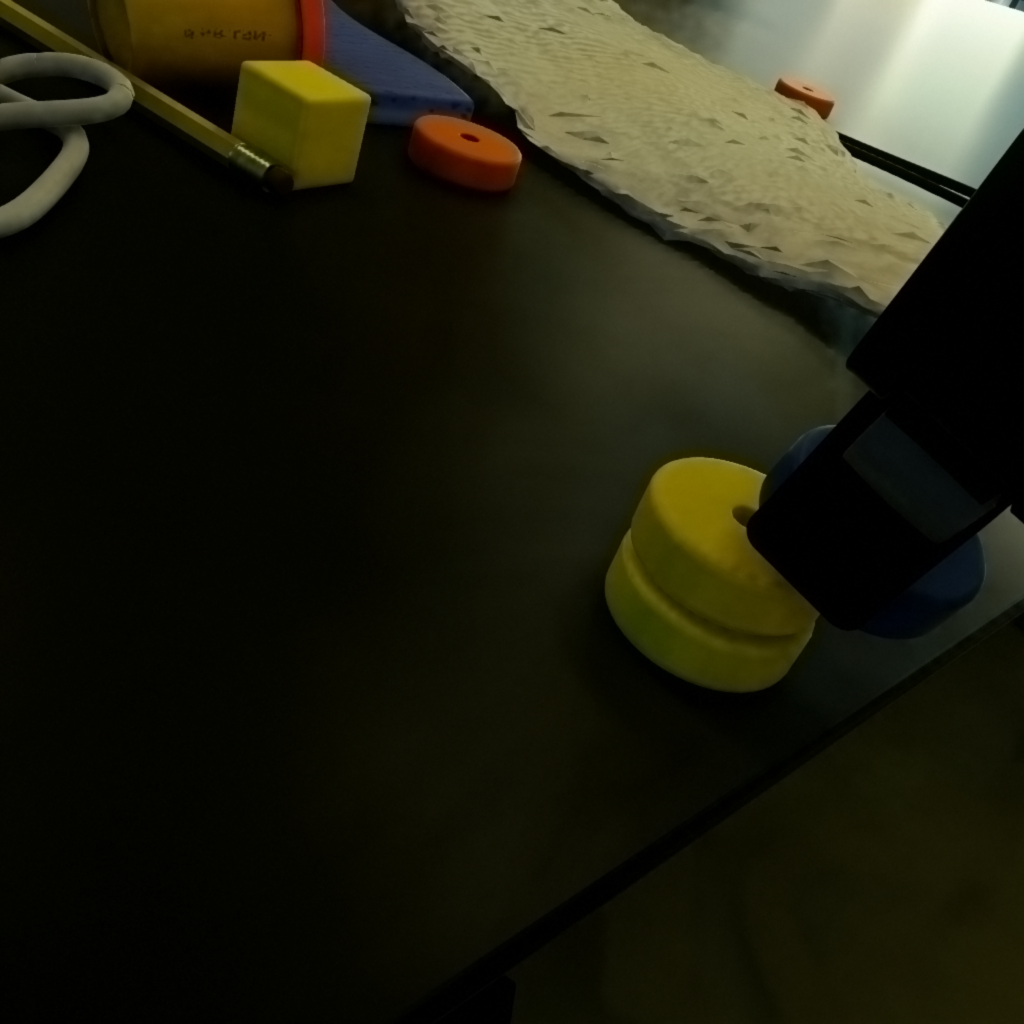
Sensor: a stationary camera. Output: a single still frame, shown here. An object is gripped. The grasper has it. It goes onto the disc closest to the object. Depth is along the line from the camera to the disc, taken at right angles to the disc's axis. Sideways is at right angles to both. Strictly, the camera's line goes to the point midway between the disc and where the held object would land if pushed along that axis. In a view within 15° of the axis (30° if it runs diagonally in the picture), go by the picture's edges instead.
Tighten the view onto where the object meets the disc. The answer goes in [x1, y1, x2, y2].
[454, 190, 1024, 760]
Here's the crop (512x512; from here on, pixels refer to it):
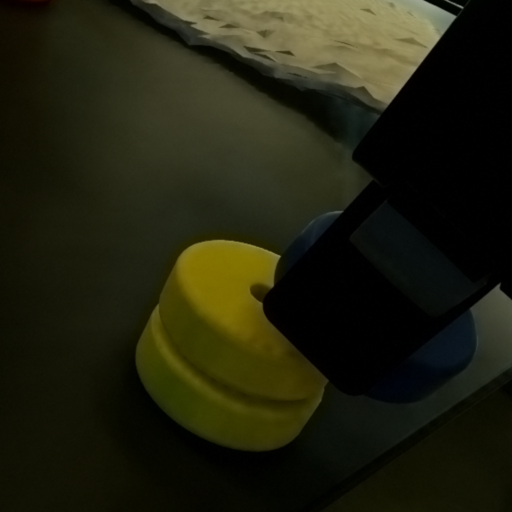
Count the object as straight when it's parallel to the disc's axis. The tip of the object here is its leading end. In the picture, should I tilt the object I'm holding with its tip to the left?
No
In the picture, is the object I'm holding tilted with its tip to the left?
Yes
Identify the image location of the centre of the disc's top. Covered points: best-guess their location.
(266, 294)
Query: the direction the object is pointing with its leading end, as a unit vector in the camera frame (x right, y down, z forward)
[-0.39, 0.60, 0.70]
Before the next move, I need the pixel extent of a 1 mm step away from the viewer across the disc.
2.6
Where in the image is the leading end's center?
(355, 321)
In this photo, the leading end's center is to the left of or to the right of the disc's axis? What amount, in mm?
right, 16.3 mm
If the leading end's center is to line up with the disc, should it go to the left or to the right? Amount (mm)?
left, 16.3 mm
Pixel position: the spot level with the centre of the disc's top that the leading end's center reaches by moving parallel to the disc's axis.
(344, 338)
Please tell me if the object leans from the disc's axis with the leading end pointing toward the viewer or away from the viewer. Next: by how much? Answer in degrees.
away, 7°
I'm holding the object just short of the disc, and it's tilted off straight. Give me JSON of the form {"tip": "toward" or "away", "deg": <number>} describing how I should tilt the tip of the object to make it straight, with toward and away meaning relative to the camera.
{"tip": "toward", "deg": 7}
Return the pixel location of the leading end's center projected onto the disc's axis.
(276, 277)
